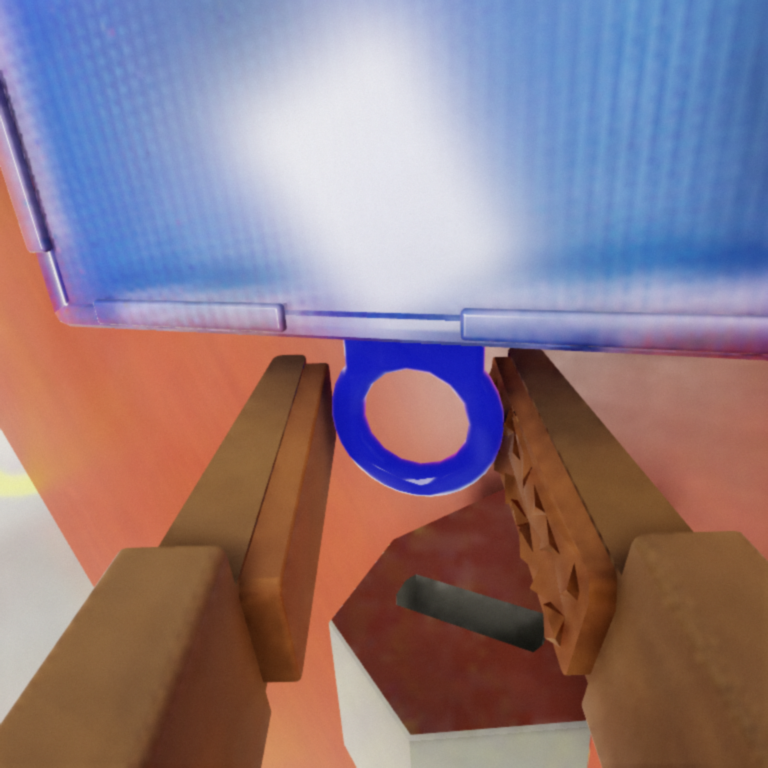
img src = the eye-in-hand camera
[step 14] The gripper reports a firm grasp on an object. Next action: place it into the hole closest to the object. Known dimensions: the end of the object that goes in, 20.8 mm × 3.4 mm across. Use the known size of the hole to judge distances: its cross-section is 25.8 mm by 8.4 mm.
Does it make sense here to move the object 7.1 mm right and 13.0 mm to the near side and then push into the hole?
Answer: Not yet. That move goes the wrong way. Swing the object's rear end 3 degrees to the far side, pivoting on its leading end. Roll it 9 degrees clockwise, as seen from its rear end. Shift the object 7.1 mm right and 13.0 mm to the far side. Then slide it straight in.
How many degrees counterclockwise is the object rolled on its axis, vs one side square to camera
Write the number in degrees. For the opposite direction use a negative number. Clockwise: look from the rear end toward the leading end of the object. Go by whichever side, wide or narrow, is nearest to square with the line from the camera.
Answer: -16
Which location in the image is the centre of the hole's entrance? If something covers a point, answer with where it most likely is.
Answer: [468, 609]
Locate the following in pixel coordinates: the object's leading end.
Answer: [416, 491]
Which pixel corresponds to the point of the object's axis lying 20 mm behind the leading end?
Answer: [411, 341]
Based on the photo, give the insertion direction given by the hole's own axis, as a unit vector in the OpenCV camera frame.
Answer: [0.06, 0.94, 0.33]
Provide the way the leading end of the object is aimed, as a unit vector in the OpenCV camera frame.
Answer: [0.05, 0.92, 0.38]
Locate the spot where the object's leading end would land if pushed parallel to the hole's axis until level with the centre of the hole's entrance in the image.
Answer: [425, 674]
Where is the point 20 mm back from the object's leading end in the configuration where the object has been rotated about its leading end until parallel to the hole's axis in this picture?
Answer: [409, 339]
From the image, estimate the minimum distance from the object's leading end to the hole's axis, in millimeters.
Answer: 14.8
